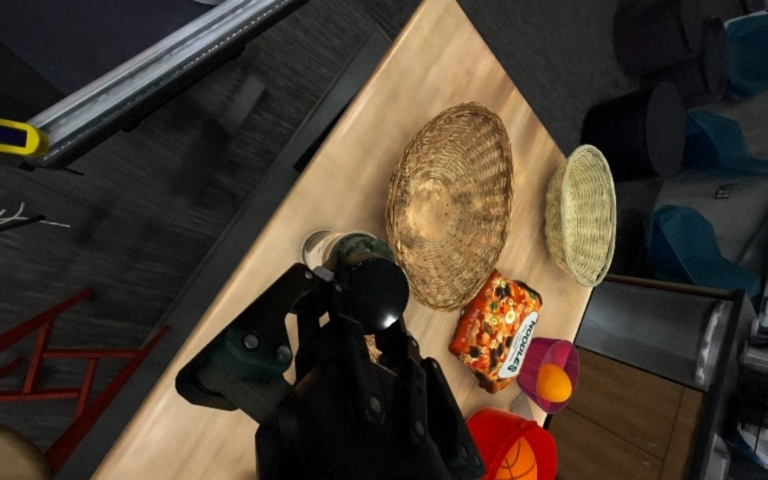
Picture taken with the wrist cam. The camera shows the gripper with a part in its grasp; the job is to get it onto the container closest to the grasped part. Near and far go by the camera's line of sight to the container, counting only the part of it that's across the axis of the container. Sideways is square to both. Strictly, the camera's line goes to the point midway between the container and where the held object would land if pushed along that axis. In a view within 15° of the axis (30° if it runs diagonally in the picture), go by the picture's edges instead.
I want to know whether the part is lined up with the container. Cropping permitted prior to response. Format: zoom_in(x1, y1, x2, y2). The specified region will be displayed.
zoom_in(270, 190, 450, 370)
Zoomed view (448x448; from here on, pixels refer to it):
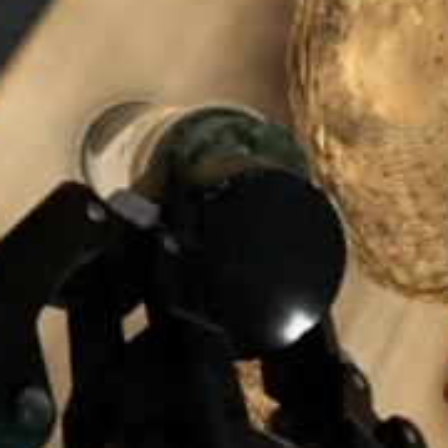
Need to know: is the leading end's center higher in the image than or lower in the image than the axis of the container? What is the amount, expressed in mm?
Lower, 14.4 mm
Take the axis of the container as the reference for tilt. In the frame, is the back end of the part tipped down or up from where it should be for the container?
down
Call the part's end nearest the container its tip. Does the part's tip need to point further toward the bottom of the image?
Yes
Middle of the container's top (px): (248, 191)
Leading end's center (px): (234, 242)
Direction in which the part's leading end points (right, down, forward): [-0.38, -0.17, 0.91]
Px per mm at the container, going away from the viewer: 3.2
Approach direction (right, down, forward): [-0.47, -0.04, 0.88]
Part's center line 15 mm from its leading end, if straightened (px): (258, 254)
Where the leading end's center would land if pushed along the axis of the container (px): (226, 238)
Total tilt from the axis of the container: 9°
